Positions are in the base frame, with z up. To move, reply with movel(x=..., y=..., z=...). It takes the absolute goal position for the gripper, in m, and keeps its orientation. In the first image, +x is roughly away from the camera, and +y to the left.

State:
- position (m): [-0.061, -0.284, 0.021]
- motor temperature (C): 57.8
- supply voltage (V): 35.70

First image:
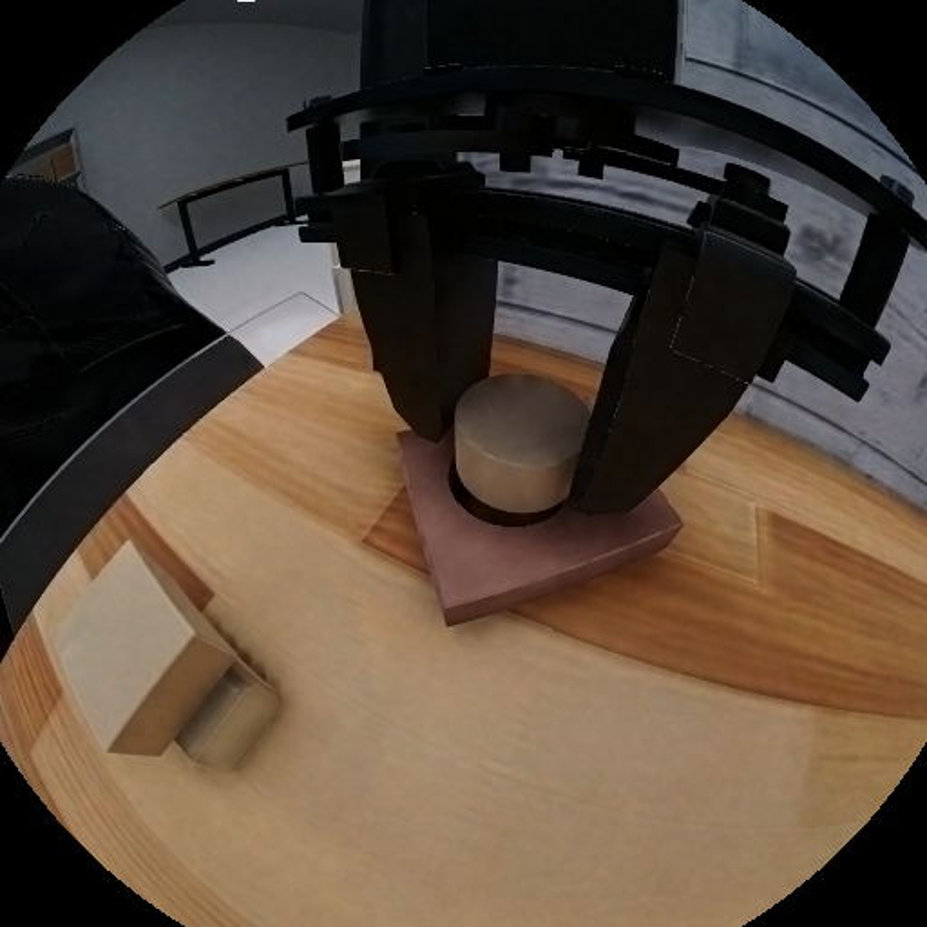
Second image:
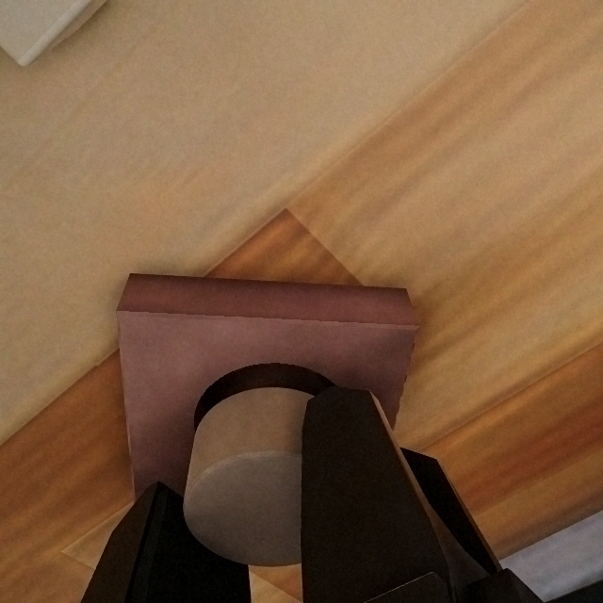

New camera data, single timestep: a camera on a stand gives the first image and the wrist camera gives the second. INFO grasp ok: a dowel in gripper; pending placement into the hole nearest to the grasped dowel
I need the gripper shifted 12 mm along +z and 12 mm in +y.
movel(x=-0.061, y=-0.272, z=0.033)
